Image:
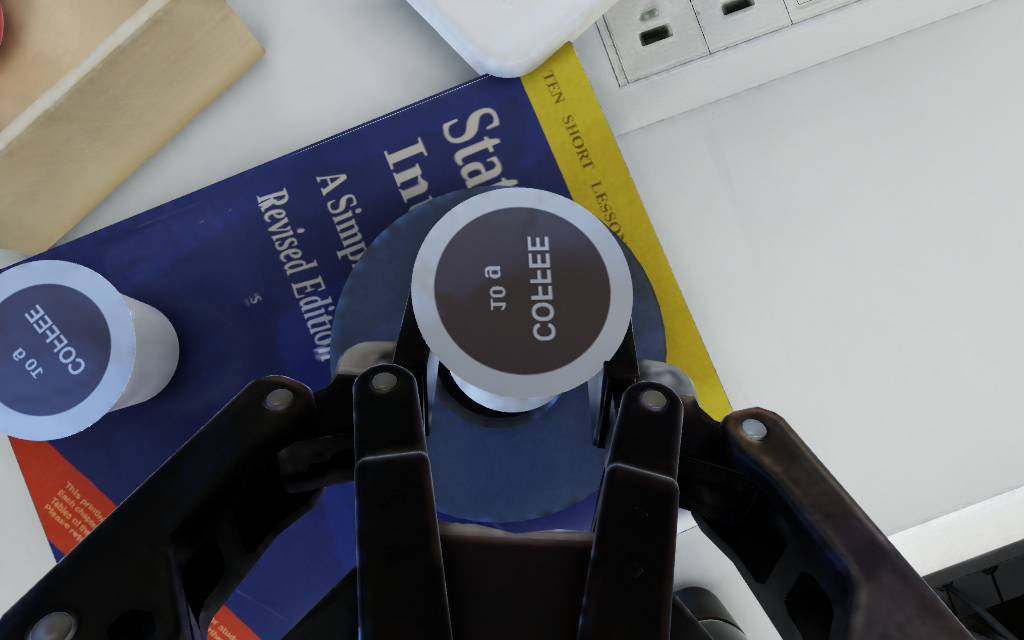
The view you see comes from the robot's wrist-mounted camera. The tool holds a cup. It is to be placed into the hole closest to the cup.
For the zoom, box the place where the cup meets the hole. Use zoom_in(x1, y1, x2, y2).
zoom_in(350, 200, 680, 530)
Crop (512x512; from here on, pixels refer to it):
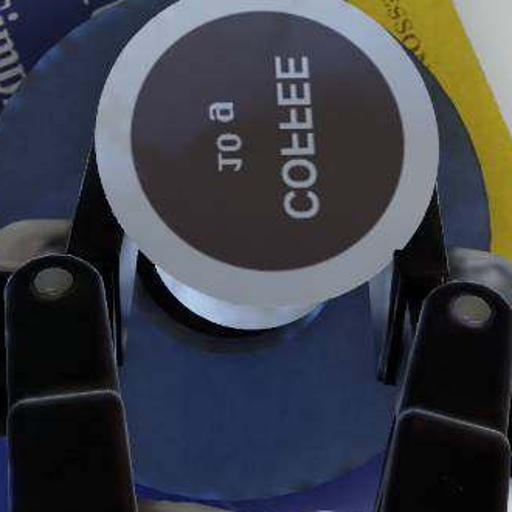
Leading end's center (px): (250, 227)
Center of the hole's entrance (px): (230, 236)
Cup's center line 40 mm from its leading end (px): (265, 153)
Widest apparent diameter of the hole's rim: 234 px
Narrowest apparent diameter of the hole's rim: 230 px
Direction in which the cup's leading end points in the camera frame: [-0.05, 0.31, 0.95]
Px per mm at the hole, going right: 5.2

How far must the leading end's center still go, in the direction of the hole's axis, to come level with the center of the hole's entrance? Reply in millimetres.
Hard to tell from nearly end-on: roughly 1 to 22 mm. A side view would help.
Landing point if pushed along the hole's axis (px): (250, 227)
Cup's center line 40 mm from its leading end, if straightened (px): (251, 227)
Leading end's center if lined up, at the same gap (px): (229, 237)

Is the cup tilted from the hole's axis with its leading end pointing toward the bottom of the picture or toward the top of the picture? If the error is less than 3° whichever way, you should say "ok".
Down

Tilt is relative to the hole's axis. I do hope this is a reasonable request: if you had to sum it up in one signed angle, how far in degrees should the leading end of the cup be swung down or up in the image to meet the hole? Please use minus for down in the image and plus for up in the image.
+16°

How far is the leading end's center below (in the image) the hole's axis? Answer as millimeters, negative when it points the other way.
-1.7

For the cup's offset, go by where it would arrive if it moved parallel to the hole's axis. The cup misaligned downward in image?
No

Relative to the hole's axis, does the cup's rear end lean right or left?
Right

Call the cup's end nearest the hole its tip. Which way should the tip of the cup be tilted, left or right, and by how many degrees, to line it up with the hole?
Right, 3 degrees
